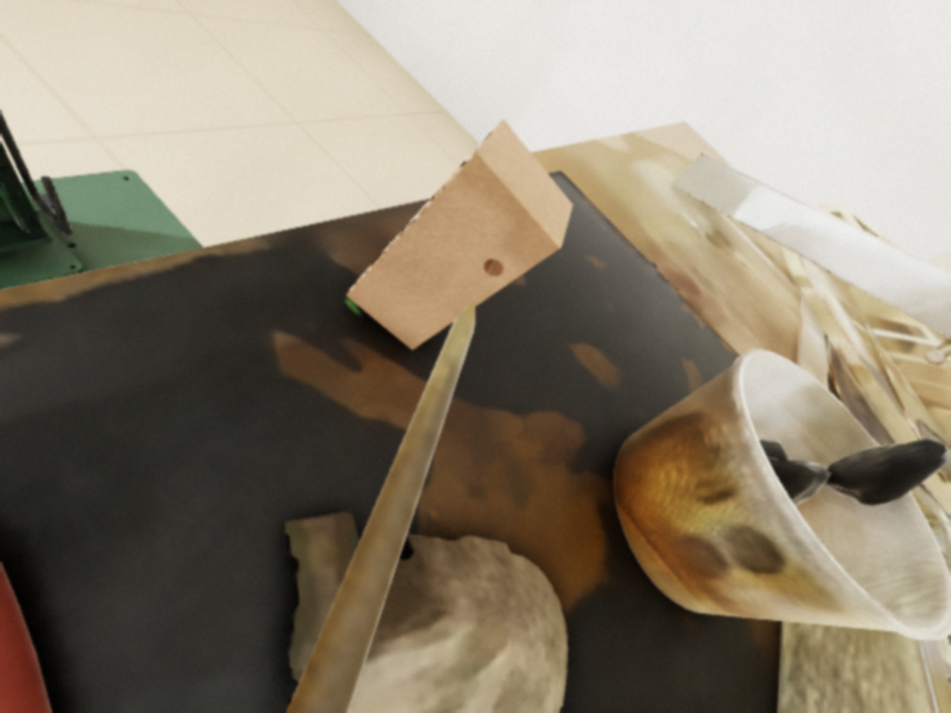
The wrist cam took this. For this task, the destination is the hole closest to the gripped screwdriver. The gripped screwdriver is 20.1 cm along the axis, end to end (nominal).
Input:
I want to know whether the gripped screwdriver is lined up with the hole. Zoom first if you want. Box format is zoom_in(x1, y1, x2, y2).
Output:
zoom_in(410, 200, 600, 390)
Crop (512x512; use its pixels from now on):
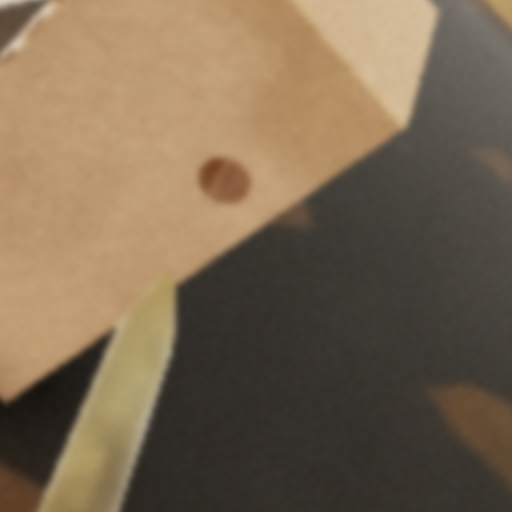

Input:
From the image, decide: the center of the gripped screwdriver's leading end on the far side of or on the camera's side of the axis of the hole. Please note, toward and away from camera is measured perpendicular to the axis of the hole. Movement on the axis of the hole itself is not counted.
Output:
camera's side

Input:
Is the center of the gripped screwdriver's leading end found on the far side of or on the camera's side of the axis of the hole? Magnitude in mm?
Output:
6.1 mm to the camera's side
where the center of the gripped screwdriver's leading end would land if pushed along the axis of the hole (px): (233, 142)
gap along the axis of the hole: 30.2 mm
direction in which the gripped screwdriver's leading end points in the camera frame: [0.16, -0.56, 0.81]
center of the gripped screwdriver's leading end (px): (165, 283)
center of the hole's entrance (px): (224, 181)

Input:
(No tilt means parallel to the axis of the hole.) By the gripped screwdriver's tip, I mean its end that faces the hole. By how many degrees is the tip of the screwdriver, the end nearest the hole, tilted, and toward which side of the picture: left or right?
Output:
3° to the left

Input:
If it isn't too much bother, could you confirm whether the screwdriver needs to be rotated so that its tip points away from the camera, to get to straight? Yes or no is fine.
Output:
No

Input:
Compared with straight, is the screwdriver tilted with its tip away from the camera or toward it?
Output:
It's tilted with its tip away from the camera.
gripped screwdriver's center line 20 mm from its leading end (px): (130, 379)
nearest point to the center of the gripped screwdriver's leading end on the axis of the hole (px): (157, 323)
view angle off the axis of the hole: 36°
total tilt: 14°
